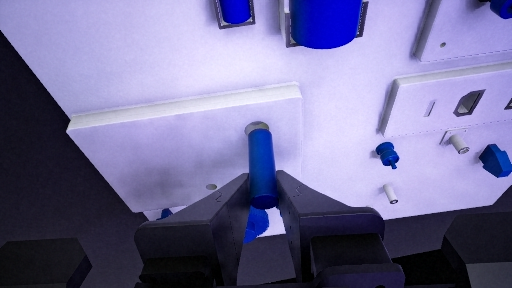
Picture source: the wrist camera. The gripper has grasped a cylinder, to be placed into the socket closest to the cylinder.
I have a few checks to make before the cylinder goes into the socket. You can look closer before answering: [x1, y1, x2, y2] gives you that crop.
[190, 110, 320, 240]
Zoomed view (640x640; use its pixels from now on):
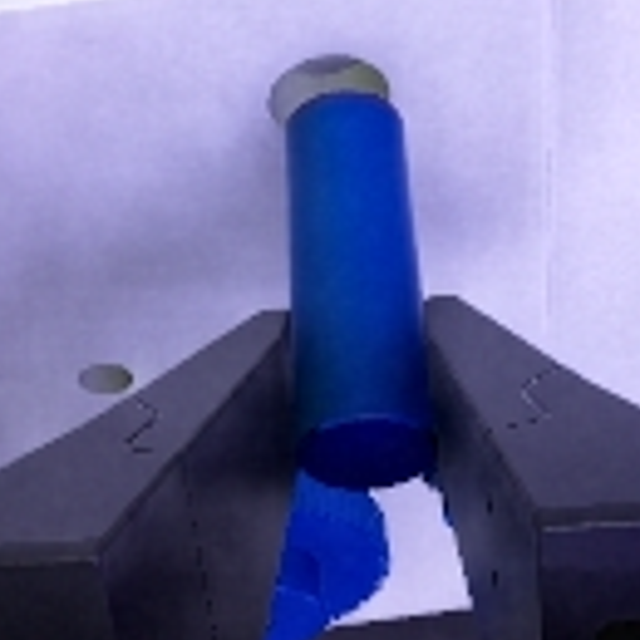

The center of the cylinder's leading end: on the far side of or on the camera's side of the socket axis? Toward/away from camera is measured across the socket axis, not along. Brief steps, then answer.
Leading end at (344, 130), socket at (329, 101)
Gap along the axis ≈ 7.9 mm
Pushed straight in, it lands at (338, 88)
Its miss has a component of 11.0 px towards the camera
Scale that way ≈ 5.15 px/mm
Offset = 11.0 / 5.15 = 2.1 mm
Answer: Camera's side

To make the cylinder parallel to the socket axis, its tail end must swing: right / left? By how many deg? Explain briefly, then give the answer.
Leading end at (344, 130)
30 mm back along its center line: (356, 313)
If it were straight, that would be at (370, 311)
The difference has a component of 14.2 px left
At about 8.38 px/mm, that's 14.2 / 8.38 = 1.7 mm
Its tail end leans asin(1.7 / 30) = 3° that way, so its leading end points right
Answer: 3° right

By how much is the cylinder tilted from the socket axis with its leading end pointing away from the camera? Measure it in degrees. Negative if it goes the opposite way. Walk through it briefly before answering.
If it were straight, the cylinder would be seen about 47° from end-on
It's seen about 47° from end-on
Its tail end leans 47 - 47 = 0°
Answer: 0

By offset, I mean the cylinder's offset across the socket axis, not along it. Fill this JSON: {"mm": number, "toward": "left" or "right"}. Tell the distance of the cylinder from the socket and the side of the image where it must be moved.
{"mm": 1.4, "toward": "left"}
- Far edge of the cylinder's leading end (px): (349, 170)
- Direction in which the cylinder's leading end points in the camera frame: [-0.04, -0.74, 0.67]
